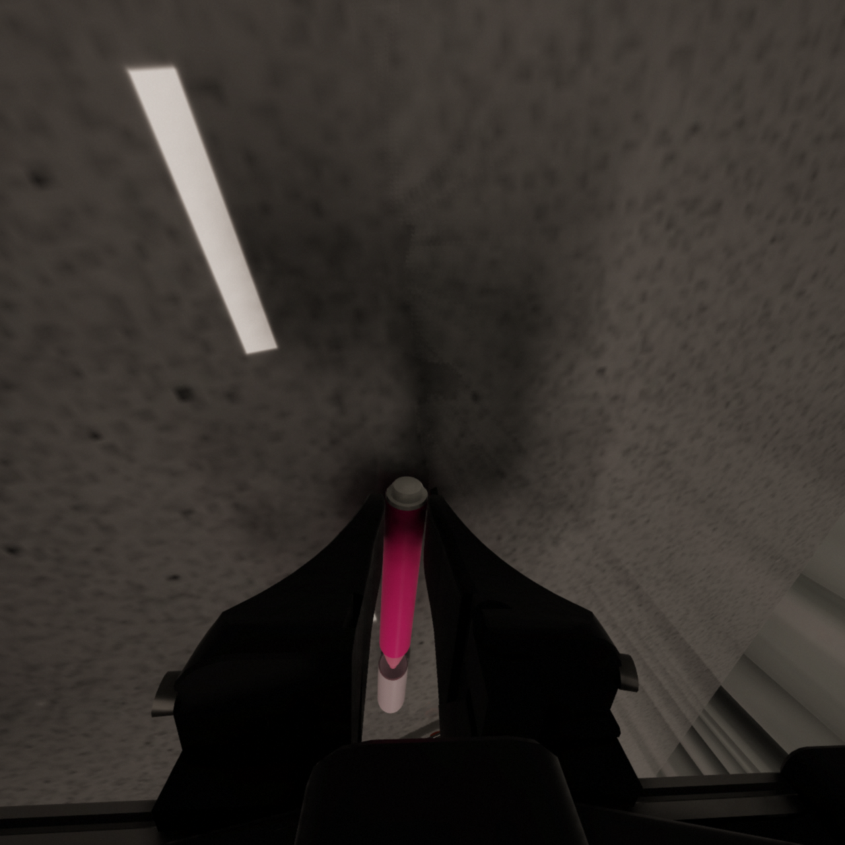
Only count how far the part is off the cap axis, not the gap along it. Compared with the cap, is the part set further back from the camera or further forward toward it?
Further forward
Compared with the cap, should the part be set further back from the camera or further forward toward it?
Further back
